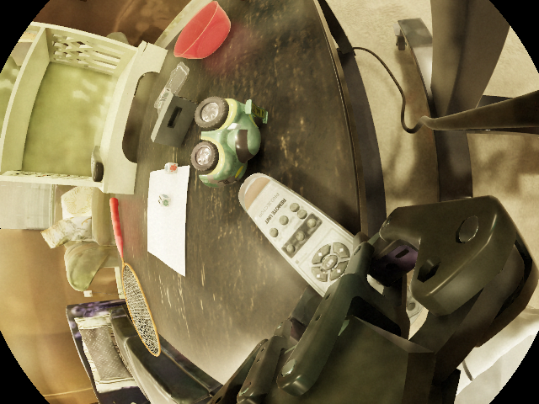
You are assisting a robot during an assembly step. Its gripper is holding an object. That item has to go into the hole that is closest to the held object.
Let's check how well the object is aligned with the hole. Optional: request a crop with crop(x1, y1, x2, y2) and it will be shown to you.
crop(120, 40, 380, 300)
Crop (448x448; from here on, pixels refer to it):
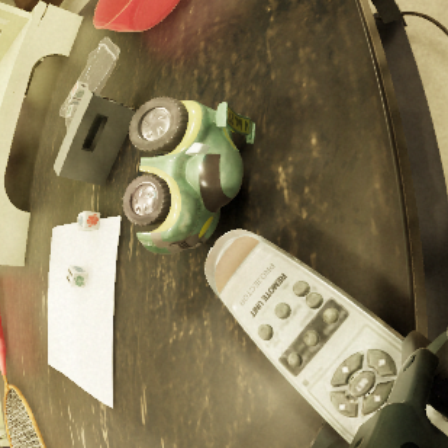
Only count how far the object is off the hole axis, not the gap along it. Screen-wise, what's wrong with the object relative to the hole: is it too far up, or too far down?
It's too far down on the screen.
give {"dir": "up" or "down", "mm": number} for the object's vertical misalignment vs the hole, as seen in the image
{"dir": "down", "mm": 3.4}
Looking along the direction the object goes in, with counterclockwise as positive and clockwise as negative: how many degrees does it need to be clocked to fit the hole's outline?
7°
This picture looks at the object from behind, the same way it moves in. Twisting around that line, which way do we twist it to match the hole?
Counterclockwise.
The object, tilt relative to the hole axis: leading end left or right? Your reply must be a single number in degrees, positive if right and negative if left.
-4
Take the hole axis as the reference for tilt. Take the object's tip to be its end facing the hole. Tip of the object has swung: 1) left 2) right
1
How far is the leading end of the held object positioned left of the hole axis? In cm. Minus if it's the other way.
-0.14
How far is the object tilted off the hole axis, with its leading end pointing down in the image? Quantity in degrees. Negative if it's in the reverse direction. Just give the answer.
-7
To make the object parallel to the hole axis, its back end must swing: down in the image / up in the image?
up
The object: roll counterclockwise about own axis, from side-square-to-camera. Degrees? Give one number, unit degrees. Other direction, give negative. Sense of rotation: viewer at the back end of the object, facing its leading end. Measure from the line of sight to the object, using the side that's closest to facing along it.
13
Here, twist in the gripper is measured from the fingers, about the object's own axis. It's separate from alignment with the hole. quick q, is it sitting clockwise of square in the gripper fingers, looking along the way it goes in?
yes
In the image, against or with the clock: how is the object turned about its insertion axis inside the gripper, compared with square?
with the clock
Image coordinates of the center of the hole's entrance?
[94, 133]
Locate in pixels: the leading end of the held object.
[218, 247]
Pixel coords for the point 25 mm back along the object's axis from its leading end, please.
[253, 278]
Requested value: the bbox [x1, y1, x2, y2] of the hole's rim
[80, 112, 109, 152]
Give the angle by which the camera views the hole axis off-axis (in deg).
25
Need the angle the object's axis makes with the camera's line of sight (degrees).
60
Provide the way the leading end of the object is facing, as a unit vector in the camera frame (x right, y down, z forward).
[-0.70, -0.61, 0.37]
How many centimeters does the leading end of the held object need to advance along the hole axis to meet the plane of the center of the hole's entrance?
Hard to tell at this size: about 16.20 to 19.50 cm. A closer look would settle it.
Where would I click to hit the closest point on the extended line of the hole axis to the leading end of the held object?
[215, 243]
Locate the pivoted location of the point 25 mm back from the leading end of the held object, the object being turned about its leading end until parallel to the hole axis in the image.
[250, 276]
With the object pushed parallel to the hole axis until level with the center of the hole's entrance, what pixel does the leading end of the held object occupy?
[97, 136]
